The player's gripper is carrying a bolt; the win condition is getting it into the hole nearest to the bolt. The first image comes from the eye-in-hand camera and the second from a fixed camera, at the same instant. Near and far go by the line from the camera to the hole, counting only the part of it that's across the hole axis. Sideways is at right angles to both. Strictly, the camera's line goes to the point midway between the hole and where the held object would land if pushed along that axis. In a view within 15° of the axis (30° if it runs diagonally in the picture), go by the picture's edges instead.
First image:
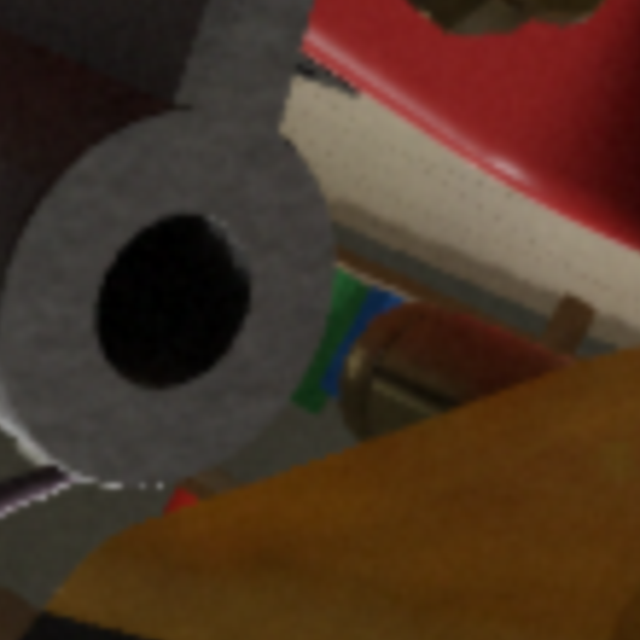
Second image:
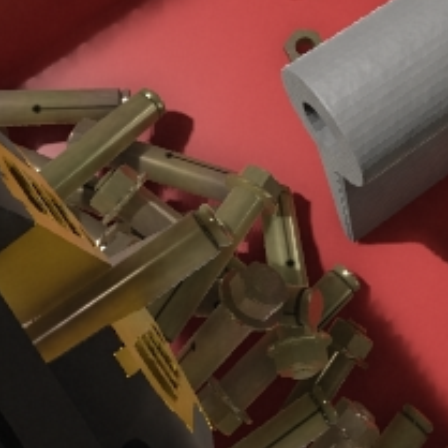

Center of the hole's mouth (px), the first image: (175, 302)
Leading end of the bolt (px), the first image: (395, 374)
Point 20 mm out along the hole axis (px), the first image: (320, 383)
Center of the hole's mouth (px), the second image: (321, 128)
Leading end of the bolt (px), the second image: (220, 221)
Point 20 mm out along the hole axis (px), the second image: (249, 176)
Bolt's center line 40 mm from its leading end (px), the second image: (61, 334)
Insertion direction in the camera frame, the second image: [0.80, -0.55, 0.23]
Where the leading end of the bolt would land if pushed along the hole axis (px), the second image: (330, 146)
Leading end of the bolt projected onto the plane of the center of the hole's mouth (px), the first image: (158, 248)
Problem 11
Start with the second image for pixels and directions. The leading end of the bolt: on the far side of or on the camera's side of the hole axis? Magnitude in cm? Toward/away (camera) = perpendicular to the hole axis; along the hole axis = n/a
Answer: Far side, 0.2 cm
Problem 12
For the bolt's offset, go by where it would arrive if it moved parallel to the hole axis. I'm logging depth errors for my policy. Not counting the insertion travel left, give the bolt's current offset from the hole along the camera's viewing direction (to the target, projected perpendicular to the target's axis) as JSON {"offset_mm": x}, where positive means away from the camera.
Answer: {"offset_mm": 2}
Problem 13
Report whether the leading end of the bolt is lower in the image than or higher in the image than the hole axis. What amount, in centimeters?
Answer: Lower, 0.5 cm
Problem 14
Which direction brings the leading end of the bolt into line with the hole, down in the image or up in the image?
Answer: Up
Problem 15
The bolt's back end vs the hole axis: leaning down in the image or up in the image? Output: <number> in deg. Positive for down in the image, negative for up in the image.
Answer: 1
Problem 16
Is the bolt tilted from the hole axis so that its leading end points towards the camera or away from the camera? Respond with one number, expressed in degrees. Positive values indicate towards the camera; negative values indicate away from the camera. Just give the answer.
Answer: 1
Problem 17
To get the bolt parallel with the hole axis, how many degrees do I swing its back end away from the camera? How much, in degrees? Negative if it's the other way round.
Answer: -1
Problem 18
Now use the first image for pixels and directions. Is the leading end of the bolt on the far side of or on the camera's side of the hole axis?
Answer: Camera's side
